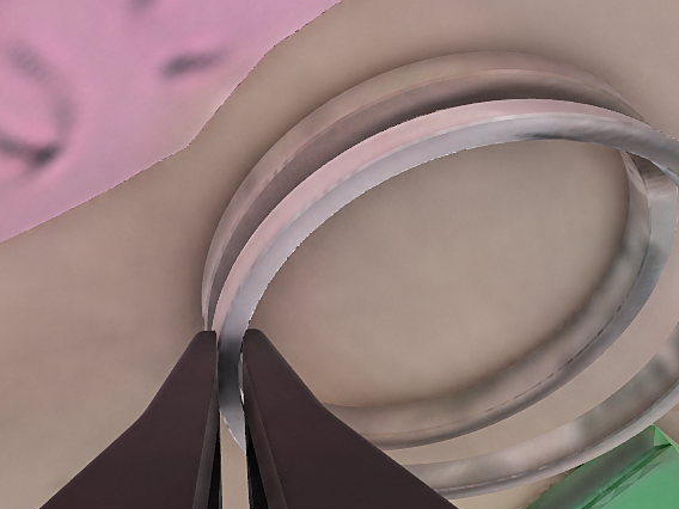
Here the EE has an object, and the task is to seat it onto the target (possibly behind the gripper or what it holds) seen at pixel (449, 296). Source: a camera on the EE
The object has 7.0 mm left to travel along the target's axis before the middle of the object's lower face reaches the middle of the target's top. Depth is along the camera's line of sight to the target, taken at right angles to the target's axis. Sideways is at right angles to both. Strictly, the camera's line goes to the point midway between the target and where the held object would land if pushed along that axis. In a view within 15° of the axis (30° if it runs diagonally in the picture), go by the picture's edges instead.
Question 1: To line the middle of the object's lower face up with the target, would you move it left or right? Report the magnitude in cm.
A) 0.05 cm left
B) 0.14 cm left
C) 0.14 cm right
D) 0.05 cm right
C
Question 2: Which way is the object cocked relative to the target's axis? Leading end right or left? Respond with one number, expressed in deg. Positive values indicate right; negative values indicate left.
6
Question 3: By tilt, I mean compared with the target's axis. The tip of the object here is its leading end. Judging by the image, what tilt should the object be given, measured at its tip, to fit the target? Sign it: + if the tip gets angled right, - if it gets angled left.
-6°
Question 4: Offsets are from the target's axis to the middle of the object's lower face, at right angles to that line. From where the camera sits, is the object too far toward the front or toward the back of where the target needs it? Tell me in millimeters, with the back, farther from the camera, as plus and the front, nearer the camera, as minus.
-0.9 mm
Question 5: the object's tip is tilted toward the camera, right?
no
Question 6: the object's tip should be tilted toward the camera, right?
yes
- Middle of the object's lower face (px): (460, 325)
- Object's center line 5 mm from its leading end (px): (470, 346)
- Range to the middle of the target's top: 13.3 cm
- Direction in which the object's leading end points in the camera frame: [-0.06, -0.51, 0.86]
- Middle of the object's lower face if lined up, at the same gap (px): (469, 323)
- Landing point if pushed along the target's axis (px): (441, 297)
